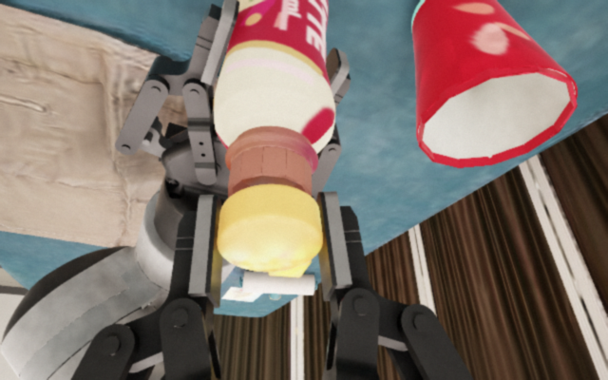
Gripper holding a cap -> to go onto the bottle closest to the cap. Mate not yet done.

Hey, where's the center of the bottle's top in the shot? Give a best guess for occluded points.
(269, 197)
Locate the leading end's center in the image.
(271, 212)
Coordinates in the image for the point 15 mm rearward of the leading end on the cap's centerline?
(272, 245)
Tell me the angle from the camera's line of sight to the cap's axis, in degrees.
54 degrees
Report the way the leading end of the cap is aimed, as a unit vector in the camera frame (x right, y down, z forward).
[-0.08, -0.77, 0.64]
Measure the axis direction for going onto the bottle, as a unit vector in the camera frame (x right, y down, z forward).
[0.01, -0.86, 0.51]
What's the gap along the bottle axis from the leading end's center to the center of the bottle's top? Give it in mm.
5.2 mm
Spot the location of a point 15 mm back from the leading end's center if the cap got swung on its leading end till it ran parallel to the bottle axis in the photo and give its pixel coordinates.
(268, 248)
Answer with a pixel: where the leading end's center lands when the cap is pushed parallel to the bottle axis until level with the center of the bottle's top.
(272, 201)
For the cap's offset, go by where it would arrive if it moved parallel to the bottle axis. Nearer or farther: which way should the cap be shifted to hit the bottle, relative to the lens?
Nearer
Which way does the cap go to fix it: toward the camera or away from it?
Toward the camera, 2.8 mm.
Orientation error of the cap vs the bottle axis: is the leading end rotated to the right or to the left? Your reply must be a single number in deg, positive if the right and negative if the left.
-5
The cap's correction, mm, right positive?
-1.1 mm
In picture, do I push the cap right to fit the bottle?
No
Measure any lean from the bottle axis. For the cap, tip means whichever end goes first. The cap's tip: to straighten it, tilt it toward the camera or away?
Toward, by 10°.
